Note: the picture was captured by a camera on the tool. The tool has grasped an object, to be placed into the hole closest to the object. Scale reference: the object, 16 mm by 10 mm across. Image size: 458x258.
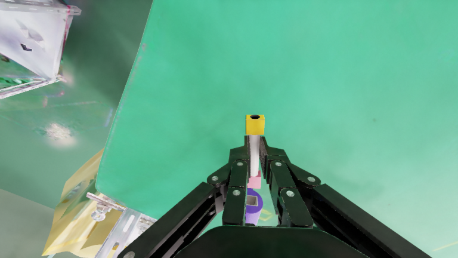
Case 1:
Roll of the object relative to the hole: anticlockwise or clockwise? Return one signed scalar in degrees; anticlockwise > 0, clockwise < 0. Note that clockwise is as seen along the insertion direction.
-3
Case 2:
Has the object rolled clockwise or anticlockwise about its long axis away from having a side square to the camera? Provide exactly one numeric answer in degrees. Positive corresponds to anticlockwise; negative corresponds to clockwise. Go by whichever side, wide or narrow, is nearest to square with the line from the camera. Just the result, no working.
2
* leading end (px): [253, 185]
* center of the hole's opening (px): [249, 200]
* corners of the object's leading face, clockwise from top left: [245, 181], [260, 181], [260, 189], [245, 188]
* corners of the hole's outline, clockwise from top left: [241, 194], [256, 196], [257, 205], [241, 203]
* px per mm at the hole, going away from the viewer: 0.7
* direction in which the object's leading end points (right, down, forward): [0.05, 0.87, 0.49]
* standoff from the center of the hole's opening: 29.1 mm
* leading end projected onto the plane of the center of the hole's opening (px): [248, 201]
